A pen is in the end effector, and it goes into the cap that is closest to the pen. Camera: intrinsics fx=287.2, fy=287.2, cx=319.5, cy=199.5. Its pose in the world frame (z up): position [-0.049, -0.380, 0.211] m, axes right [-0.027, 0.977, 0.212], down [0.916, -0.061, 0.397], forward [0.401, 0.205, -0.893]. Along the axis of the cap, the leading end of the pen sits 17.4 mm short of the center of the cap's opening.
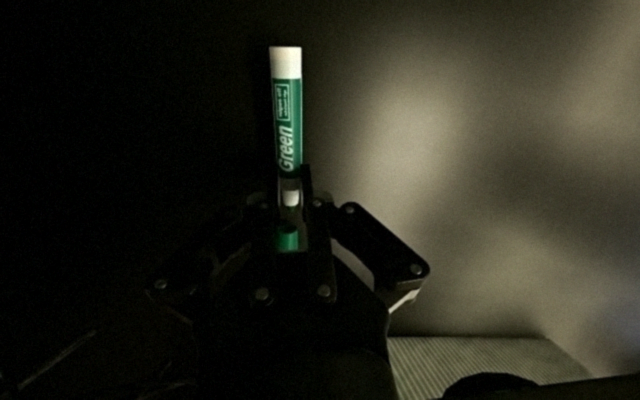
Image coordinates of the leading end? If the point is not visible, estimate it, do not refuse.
[291, 210]

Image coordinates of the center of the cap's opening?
[287, 228]

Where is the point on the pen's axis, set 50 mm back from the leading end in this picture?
[288, 147]

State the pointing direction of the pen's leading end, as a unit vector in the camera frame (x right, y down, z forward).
[-0.02, 0.88, 0.47]

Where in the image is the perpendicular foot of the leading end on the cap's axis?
[286, 209]

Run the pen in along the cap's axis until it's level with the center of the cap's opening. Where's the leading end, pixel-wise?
[291, 230]

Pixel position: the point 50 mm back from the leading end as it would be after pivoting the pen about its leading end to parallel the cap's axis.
[290, 146]

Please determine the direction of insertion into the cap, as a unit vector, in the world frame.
[1.00, 0.00, 0.00]

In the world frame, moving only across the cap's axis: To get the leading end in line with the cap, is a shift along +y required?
No

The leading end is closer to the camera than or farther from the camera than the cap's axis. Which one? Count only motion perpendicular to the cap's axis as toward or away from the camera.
Closer

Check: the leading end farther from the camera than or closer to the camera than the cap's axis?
Closer

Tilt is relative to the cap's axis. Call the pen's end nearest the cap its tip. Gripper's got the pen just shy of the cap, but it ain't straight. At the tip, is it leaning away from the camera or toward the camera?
Away

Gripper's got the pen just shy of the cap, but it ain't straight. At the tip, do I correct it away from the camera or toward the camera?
Toward

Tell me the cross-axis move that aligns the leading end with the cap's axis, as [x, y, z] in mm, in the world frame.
[0.0, -3.2, -3.4]
